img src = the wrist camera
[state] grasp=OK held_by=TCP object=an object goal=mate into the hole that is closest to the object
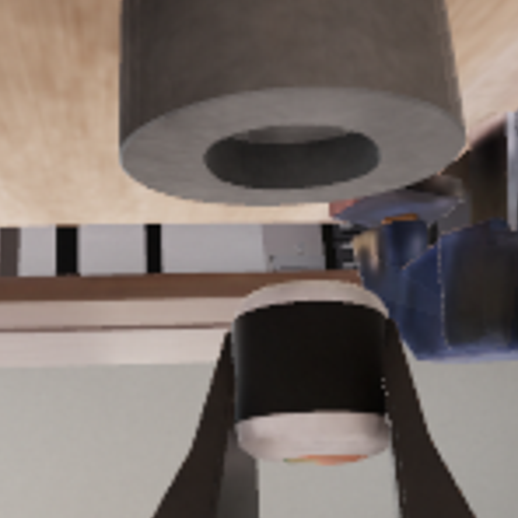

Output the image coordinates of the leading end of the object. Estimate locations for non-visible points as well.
(311, 297)
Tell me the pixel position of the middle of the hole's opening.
(293, 160)
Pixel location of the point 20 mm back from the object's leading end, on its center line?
(314, 389)
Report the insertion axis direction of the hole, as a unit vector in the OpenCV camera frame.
[-0.05, -0.99, 0.16]
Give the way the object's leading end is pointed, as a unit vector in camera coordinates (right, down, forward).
[-0.02, -0.94, 0.33]
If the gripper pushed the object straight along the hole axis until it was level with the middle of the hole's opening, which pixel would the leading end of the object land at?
(303, 177)
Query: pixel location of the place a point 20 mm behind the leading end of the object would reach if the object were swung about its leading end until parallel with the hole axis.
(316, 391)
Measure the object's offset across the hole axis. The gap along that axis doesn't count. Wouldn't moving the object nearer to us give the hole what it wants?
Yes
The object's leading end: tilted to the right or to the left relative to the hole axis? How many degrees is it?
1 degree right
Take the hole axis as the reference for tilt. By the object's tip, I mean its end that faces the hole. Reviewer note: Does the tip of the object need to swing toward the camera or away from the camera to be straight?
The tip needs to swing 10° toward the camera.
